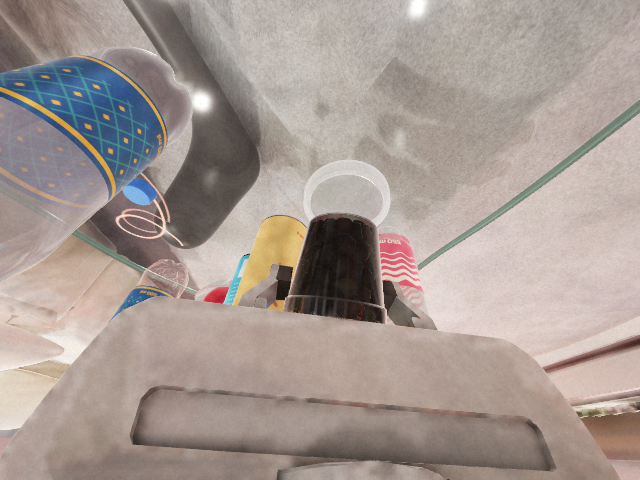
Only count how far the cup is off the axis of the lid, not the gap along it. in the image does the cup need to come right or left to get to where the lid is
right

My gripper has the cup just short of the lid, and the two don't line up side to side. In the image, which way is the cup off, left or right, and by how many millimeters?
Left, 2.7 mm

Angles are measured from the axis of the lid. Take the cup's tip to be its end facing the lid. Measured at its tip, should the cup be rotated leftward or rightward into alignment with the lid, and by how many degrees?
Leftward, 5.1°

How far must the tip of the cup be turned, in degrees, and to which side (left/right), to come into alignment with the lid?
5.1 degrees, left

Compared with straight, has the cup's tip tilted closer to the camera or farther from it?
Closer to the camera.

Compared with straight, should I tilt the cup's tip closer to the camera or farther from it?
Farther from the camera.

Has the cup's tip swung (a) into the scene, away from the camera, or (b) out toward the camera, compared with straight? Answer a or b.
b
